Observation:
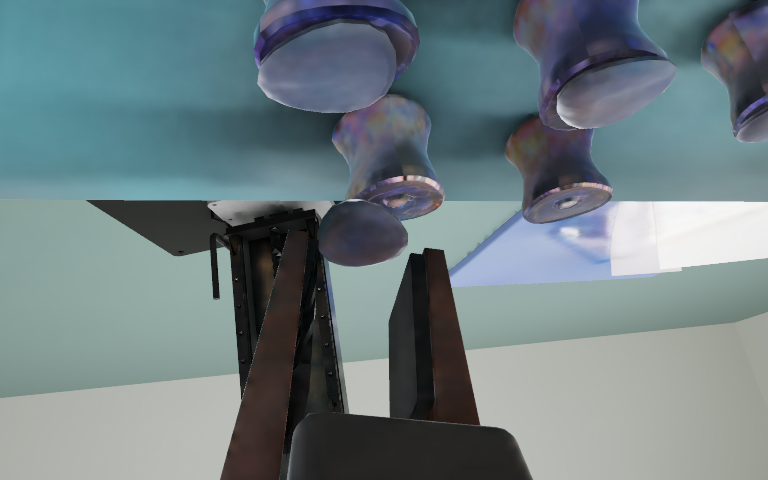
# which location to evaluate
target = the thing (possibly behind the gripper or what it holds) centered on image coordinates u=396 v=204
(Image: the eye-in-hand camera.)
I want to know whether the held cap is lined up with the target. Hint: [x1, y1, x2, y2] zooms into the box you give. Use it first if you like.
[210, 70, 500, 360]
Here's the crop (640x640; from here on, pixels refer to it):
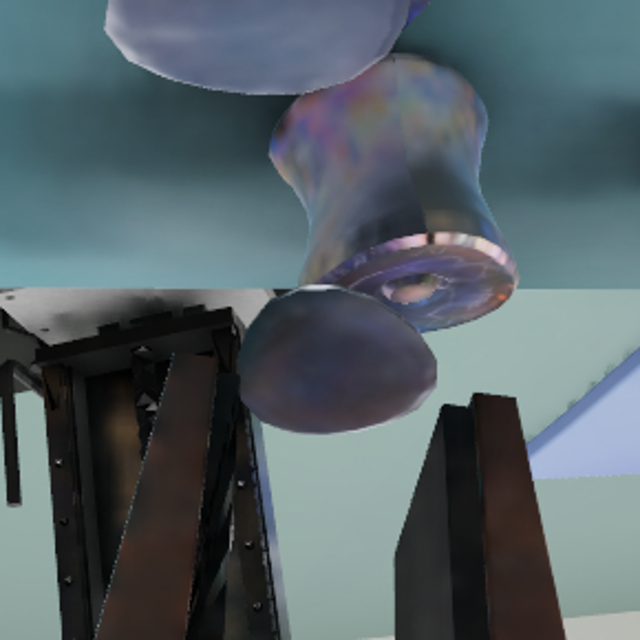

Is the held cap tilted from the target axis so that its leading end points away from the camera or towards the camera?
Away

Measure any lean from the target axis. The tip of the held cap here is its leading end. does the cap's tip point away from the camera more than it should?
yes

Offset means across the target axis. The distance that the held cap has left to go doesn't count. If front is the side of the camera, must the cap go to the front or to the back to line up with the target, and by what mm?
To the back, 1.3 mm.

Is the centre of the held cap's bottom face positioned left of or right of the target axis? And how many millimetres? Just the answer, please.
9.0 mm left

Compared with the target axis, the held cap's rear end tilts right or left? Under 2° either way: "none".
Left

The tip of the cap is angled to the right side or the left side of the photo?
It is angled to the right side.

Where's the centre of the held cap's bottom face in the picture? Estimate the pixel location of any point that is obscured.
[332, 361]

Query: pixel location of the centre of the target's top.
[412, 295]

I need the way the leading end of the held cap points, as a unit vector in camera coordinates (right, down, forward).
[-0.01, -0.70, 0.71]

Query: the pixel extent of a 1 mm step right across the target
9.8

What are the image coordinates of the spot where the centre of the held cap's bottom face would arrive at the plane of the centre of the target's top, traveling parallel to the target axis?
[323, 305]

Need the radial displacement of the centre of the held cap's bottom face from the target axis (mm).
9.1

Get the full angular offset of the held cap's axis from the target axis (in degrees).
26
